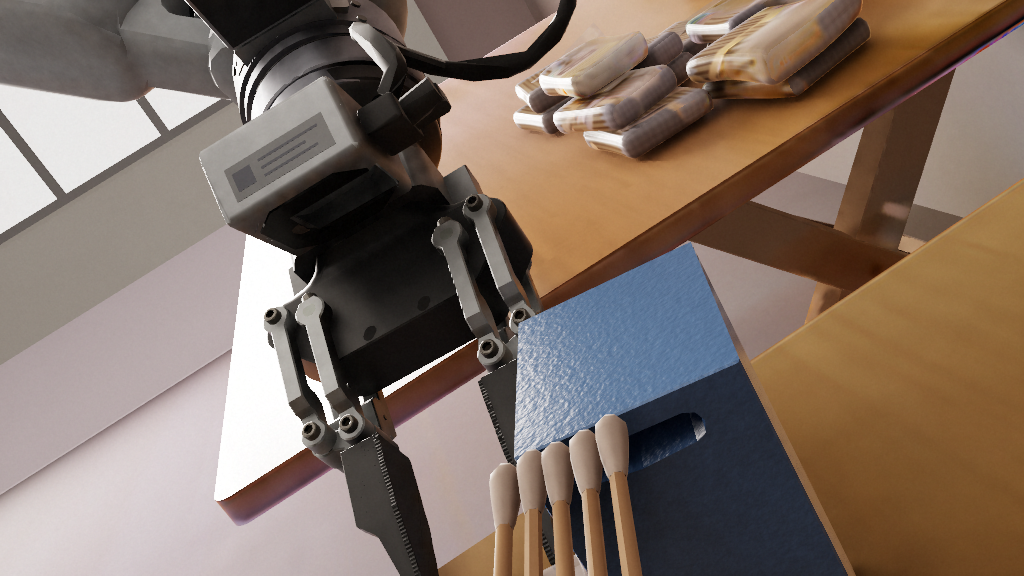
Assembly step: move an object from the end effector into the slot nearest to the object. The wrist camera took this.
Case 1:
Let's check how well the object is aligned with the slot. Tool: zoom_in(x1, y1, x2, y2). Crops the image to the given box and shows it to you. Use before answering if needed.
zoom_in(350, 36, 890, 576)
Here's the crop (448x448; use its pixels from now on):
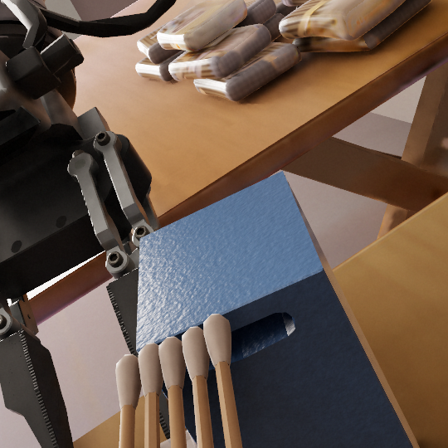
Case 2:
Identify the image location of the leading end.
[174, 338]
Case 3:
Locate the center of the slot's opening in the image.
[238, 345]
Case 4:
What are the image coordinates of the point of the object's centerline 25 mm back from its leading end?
[179, 437]
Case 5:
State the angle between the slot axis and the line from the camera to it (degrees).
34.7°
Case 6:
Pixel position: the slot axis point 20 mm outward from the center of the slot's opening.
[251, 419]
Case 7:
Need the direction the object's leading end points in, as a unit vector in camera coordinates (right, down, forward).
[0.02, -0.41, 0.91]
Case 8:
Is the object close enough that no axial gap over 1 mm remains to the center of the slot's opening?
No
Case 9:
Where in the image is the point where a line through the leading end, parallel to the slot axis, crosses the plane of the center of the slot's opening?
[173, 328]
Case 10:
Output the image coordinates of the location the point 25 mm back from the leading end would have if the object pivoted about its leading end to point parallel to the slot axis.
[178, 437]
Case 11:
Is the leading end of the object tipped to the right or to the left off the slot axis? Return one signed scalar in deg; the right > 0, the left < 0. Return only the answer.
-0.3
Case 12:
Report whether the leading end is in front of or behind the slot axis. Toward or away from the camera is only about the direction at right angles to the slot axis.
In front
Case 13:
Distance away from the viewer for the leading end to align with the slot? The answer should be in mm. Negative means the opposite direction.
4.7
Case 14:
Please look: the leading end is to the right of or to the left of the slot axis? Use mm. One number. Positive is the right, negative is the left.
-10.9
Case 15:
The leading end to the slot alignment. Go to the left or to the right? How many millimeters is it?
Right, 10.9 mm
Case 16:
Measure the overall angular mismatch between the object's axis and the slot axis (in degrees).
0.3°
